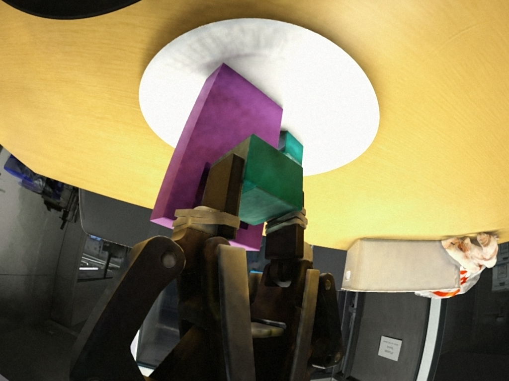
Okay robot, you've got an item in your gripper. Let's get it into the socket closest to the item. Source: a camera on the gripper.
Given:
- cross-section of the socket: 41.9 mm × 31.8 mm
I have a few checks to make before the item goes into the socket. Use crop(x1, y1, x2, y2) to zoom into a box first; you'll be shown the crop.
crop(170, 100, 340, 270)
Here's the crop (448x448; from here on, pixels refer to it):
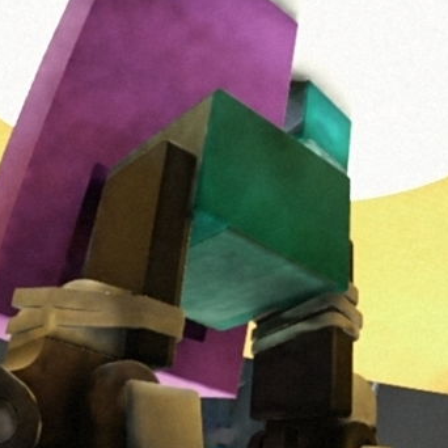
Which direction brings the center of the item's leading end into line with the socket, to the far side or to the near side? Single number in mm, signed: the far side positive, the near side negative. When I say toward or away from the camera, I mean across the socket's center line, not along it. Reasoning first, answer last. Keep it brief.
Leading end at (164, 252), socket at (150, 257)
Gap along the axis ≈ 6.2 mm
Pushed straight in, it lands at (149, 257)
Its miss has a component of 1.3 px to the near side
Scale that way ≈ 3.43 px/mm
Offset = 1.3 / 3.43 = 0.4 mm
So: 0.4
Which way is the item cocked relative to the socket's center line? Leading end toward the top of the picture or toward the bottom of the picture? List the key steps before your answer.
Leading end at (164, 252)
30 mm back along its center line: (254, 208)
If it were straight, that would be at (256, 228)
The difference has a component of 19.9 px toward the top of the picture
At about 5.23 px/mm, that's 19.9 / 5.23 = 3.8 mm
Its back end leans asin(3.8 / 30) = 7° that way, so its leading end points toward the bottom of the picture
So: Down
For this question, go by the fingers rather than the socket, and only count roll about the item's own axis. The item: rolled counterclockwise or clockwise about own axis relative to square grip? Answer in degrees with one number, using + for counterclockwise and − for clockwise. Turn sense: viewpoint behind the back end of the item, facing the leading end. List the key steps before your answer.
Across its leading end, its midline runs from (154, 308) to (174, 201)
Square in the fingers, that would run from (157, 309) to (171, 200)
So it's rolled about 3° clockwise
So: -3
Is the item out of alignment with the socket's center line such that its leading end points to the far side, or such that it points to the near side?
Near side
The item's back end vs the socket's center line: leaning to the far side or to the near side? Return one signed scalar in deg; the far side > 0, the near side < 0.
2
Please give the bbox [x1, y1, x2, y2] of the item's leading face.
[79, 166, 233, 335]
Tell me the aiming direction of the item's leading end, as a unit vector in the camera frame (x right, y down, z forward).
[-0.64, 0.30, 0.71]
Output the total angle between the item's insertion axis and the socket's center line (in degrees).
8°
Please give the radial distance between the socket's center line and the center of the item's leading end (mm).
0.4 mm
